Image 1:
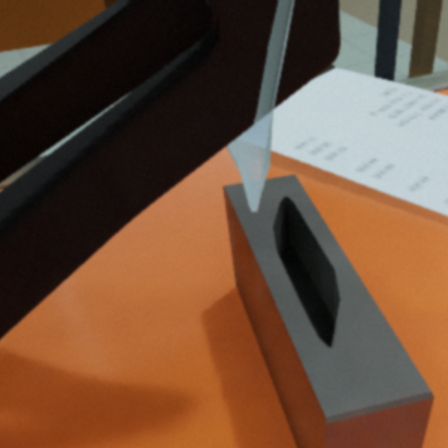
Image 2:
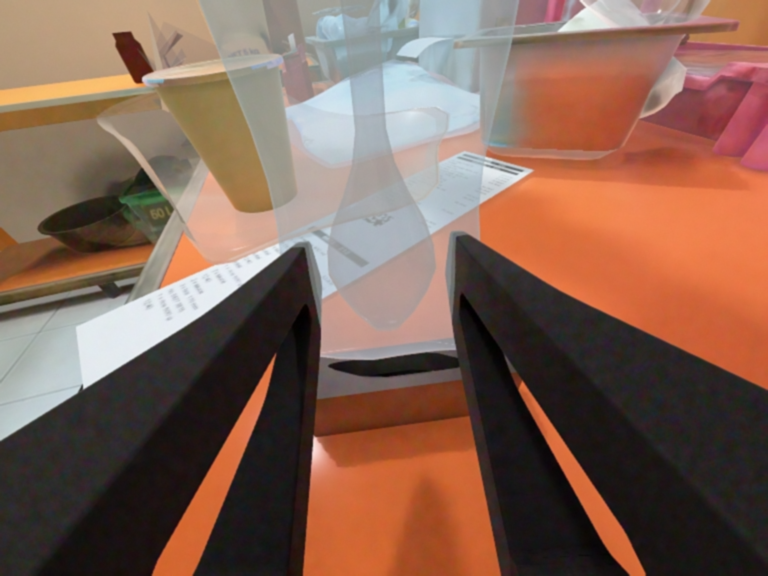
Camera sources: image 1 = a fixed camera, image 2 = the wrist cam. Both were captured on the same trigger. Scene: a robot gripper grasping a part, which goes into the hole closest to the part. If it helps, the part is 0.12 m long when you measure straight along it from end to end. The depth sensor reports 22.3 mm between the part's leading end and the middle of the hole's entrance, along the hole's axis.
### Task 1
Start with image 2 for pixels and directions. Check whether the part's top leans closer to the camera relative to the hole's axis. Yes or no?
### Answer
No
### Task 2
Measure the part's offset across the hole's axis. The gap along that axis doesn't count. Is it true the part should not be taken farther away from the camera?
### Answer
No
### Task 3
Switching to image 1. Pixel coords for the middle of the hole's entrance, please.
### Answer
(305, 260)
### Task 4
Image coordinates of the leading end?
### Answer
(234, 142)
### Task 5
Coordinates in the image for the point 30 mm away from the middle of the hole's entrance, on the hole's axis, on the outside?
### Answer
(302, 90)
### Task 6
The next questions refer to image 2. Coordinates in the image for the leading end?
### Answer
(389, 353)
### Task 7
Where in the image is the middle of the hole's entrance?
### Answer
(400, 363)
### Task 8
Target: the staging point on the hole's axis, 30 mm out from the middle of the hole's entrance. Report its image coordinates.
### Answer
(395, 303)
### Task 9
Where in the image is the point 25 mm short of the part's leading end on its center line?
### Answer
(382, 271)
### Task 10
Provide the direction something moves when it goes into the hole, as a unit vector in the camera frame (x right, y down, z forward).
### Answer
[0.08, 0.74, 0.67]
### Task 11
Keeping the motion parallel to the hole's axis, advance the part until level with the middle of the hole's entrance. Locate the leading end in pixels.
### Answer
(393, 393)
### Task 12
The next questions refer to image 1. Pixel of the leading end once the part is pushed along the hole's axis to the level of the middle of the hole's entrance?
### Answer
(247, 260)
